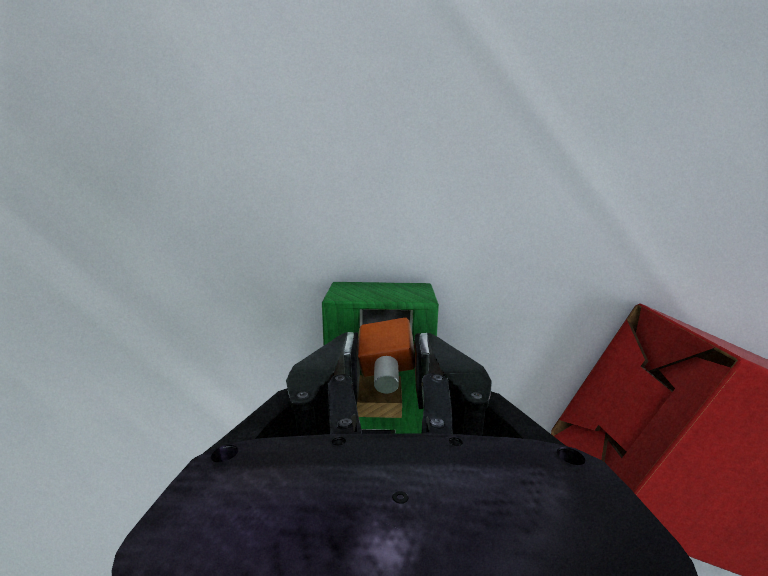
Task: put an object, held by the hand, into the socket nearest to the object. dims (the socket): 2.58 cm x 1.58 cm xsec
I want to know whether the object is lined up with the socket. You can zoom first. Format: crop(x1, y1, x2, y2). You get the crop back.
crop(300, 290, 420, 410)
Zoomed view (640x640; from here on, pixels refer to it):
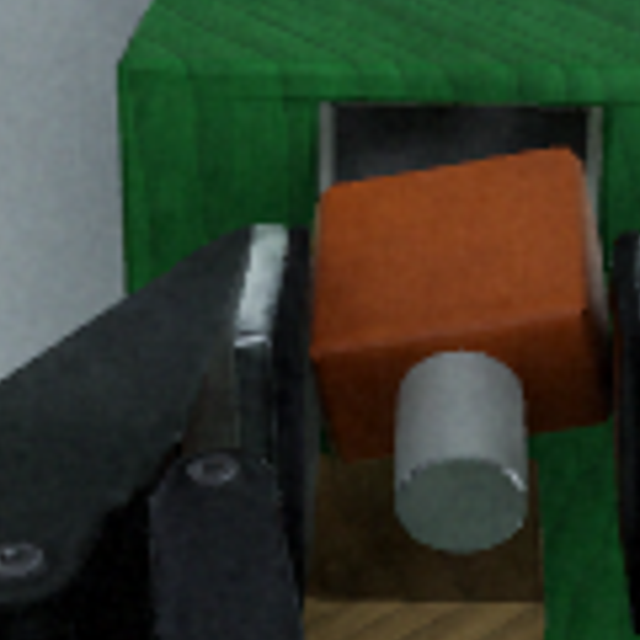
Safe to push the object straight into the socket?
Not yet. Swing the object's tail end 13° towards the camera, pivoting on its leading end. Turn it 12° clockwise, as seen from its tail end. Shift the object 0.7 mm towards the camera. Then guide it straight in.
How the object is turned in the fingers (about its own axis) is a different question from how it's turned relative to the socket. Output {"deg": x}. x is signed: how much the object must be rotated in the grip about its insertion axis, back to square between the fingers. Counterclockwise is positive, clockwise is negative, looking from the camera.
{"deg": -12}
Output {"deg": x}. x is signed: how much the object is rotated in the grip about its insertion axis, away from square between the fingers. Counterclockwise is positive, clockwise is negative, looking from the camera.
{"deg": 12}
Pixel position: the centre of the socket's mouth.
(458, 189)
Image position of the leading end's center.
(459, 216)
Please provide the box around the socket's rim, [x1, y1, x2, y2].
[314, 102, 606, 273]
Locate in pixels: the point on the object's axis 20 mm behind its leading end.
(460, 363)
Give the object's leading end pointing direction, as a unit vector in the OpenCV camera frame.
[0.00, -0.50, 0.87]
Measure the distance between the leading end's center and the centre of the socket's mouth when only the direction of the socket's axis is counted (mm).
4.5
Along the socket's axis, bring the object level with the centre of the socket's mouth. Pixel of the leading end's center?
(459, 196)
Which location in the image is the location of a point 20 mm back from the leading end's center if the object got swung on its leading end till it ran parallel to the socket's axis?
(456, 317)
